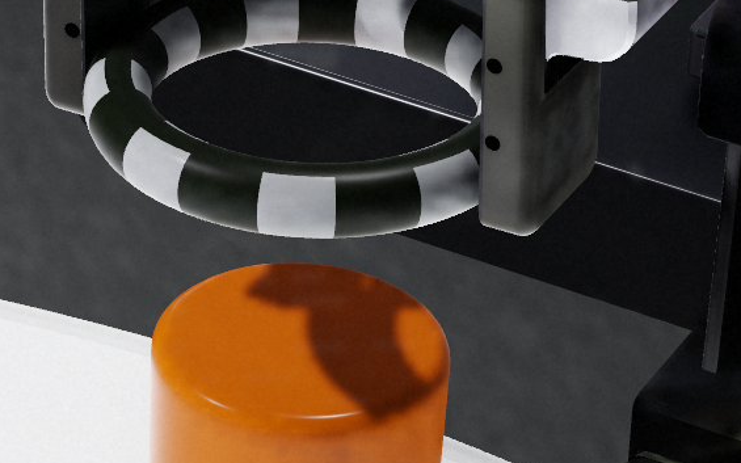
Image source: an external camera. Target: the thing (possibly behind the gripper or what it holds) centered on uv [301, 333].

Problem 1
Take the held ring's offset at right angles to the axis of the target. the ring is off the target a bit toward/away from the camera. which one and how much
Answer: toward, 2.0 mm
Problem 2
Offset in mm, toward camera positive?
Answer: 2.0 mm
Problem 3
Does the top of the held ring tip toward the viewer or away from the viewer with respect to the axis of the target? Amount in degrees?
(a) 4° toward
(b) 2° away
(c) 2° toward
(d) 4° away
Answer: b
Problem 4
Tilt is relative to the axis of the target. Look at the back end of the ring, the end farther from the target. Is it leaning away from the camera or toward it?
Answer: Away
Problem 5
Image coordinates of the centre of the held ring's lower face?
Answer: (313, 132)
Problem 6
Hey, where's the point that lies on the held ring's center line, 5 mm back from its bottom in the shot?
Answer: (314, 99)
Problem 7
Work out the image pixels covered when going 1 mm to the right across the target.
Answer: 7.4
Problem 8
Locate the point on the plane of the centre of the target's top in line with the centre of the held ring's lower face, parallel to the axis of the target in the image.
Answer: (301, 341)
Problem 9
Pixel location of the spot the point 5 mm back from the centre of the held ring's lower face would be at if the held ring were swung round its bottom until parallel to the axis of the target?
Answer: (315, 100)
